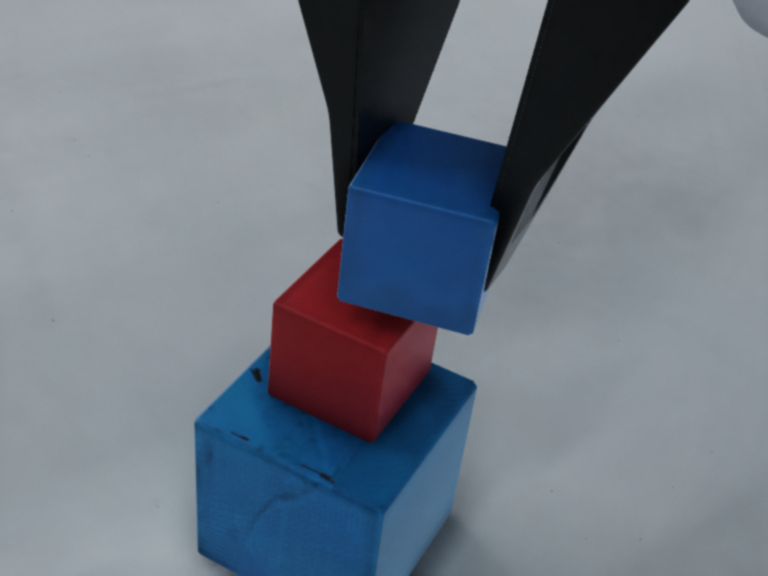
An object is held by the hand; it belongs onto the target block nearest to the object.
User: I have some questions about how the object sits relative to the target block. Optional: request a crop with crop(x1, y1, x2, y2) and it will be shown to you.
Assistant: crop(150, 50, 580, 480)
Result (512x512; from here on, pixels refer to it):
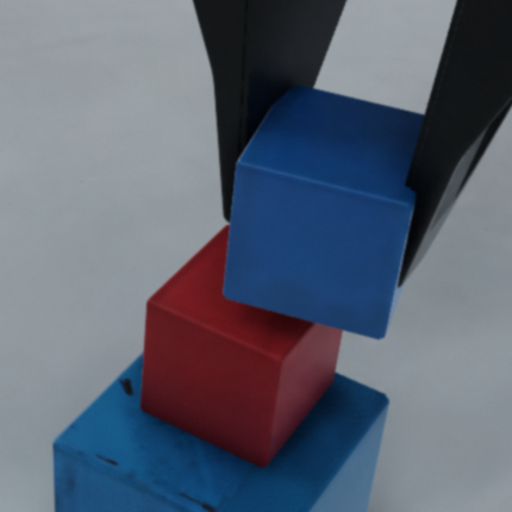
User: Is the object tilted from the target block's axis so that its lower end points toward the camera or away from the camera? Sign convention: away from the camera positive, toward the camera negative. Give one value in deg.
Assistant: 0
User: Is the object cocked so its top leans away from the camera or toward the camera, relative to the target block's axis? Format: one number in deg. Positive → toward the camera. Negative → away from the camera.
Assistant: 0
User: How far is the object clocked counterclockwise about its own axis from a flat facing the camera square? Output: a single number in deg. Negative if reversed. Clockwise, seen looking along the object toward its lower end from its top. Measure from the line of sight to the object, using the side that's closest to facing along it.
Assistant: -10
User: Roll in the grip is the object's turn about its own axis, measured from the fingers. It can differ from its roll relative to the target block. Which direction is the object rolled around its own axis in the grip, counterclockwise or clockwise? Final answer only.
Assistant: counterclockwise
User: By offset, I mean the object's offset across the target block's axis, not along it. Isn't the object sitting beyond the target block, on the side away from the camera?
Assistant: No
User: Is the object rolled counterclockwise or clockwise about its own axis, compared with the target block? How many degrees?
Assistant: counterclockwise, 12°
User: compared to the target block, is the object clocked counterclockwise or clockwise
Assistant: counterclockwise
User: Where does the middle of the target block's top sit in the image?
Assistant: (252, 286)
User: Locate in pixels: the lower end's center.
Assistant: (323, 273)
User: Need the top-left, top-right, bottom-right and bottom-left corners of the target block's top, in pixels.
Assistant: (143, 299), (227, 221), (355, 274), (281, 360)
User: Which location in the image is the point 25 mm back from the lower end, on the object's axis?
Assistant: (341, 157)
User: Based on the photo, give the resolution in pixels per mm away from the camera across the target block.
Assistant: 3.3
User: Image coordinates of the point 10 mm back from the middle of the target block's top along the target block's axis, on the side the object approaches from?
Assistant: (257, 244)
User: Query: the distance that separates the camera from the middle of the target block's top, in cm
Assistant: 24.0 cm
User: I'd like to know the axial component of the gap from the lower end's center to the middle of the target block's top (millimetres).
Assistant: 8.3 mm
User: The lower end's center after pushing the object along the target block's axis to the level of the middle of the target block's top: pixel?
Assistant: (317, 308)
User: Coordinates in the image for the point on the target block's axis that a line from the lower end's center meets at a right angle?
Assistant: (256, 251)
